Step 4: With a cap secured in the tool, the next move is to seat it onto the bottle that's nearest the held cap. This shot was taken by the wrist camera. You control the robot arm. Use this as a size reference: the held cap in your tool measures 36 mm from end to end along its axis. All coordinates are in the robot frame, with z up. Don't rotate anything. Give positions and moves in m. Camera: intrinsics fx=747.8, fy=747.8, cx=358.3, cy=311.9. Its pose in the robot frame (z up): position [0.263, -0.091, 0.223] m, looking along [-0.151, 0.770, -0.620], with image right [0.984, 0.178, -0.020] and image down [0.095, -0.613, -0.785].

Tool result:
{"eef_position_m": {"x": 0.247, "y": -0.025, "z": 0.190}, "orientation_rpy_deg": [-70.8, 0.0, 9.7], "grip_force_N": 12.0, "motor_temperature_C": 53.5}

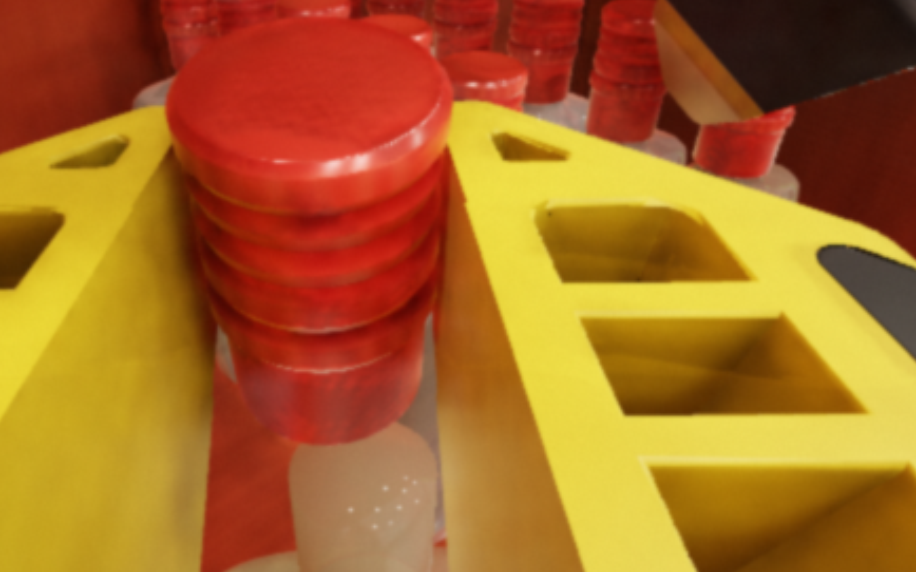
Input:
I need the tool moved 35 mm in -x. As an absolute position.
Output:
{"x": 0.212, "y": -0.025, "z": 0.190}
